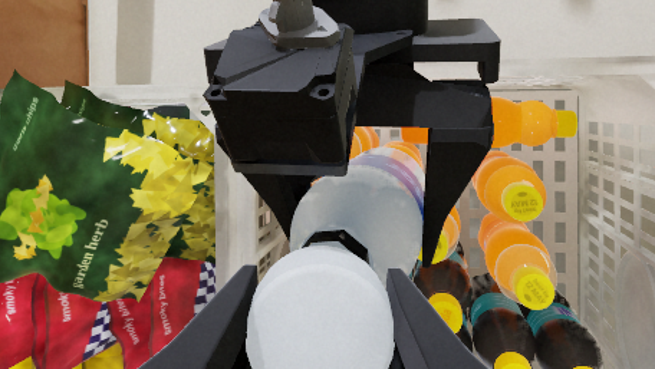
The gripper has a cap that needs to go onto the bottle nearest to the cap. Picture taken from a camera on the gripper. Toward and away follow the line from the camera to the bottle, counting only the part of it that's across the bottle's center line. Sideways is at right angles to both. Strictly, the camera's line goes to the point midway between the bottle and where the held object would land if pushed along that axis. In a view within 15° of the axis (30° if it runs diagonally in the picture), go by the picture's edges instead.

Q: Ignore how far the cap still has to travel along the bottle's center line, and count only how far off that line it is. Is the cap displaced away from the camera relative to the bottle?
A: No
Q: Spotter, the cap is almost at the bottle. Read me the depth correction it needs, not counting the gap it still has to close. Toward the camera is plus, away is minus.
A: -9 mm
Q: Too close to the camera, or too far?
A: Too close.
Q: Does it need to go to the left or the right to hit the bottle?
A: left
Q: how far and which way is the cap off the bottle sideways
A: 3 mm right
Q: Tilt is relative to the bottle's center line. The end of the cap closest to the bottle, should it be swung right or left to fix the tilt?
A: It should be swung right.
